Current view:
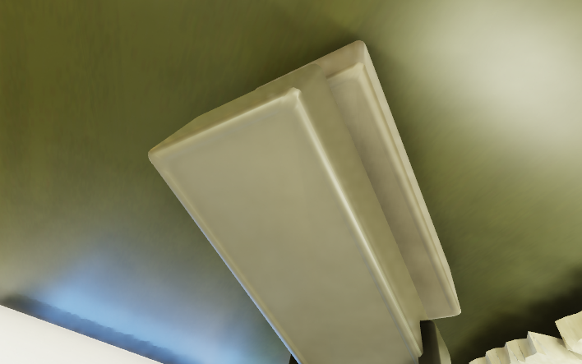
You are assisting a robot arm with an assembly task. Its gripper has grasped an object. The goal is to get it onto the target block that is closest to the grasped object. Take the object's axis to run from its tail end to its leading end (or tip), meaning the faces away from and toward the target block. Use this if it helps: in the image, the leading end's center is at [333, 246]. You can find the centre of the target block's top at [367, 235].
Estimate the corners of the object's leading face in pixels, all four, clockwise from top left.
[194, 117], [319, 59], [440, 344], [342, 353]
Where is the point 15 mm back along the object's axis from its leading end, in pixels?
[328, 276]
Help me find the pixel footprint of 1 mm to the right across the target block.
2.6
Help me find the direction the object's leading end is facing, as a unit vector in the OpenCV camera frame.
[0.19, -0.51, 0.84]
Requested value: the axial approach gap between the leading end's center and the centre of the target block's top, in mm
7.5
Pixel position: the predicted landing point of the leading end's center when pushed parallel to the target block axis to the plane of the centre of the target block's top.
[335, 232]
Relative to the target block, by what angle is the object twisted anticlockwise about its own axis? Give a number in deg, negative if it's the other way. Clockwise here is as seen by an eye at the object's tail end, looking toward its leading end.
-0.3
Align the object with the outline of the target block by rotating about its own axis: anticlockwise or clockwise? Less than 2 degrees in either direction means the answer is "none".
none
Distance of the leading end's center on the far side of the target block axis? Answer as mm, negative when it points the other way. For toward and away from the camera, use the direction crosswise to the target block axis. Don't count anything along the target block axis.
-0.8
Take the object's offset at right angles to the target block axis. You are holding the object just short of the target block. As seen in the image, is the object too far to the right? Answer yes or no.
No
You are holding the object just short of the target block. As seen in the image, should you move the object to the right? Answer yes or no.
Yes
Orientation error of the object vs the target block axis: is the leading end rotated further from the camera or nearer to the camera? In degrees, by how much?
5.6 degrees further
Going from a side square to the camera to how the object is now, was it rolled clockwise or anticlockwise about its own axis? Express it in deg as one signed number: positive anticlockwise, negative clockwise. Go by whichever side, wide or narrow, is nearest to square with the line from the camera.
31.3
